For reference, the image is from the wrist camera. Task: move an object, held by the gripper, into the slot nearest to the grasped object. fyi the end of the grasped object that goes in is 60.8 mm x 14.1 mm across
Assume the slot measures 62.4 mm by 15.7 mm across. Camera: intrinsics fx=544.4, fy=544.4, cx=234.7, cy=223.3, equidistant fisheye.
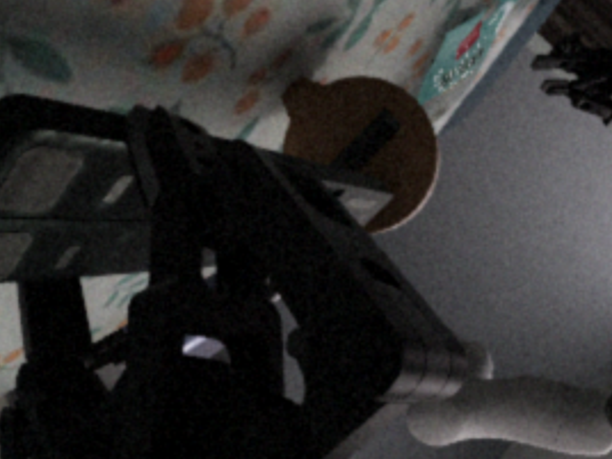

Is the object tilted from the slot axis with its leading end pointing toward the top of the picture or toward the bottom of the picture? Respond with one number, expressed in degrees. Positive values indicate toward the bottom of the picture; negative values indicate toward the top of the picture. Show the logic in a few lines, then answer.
Leading end at x=356, y=218
50 mm back along its center line: x=325, y=216
If it were straight, that would be at x=338, y=217
The difference has a component of 1.2 px toward the top of the picture
At about 1.75 px/mm, that's 1.2 / 1.75 = 0.7 mm
Its back end leans asin(0.7 / 50) = 1° that way, so its leading end points toward the bottom of the picture
=> 1

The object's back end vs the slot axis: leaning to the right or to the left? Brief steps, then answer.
Leading end at x=356, y=218
50 mm back along its center line: x=325, y=216
If it were straight, that would be at x=338, y=217
The difference has a component of 13.1 px to the left
At about 1.68 px/mm, that's 13.1 / 1.68 = 7.8 mm
Its back end leans asin(7.8 / 50) = 9° that way, so its leading end points to the right
=> Left

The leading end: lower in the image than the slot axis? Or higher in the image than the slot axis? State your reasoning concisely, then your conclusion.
Leading end at x=356, y=218, slot at x=357, y=153
Gap along the axis ≈ 4.5 mm
Pushed straight in, it lands at x=357, y=218
Its miss has a component of 64.6 px toward the bottom of the picture
Scale that way ≈ 1.5 px/mm
Offset = 64.6 / 1.5 = 43.1 mm
=> Lower

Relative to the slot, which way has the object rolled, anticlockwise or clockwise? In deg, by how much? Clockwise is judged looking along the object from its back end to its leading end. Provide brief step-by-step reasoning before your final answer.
Across its leading end, its midline runs from x=350, y=210 to x=362, y=226
Matched to the slot, that would run from x=350, y=210 to x=363, y=226
So it's rolled about 2° clockwise
=> 2° clockwise

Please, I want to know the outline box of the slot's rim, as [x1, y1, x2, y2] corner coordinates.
[317, 113, 398, 194]

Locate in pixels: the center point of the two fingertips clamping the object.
x=95, y=206

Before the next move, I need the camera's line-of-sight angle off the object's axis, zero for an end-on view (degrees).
21

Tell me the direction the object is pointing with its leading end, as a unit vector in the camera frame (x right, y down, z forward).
[0.56, 0.01, 0.83]
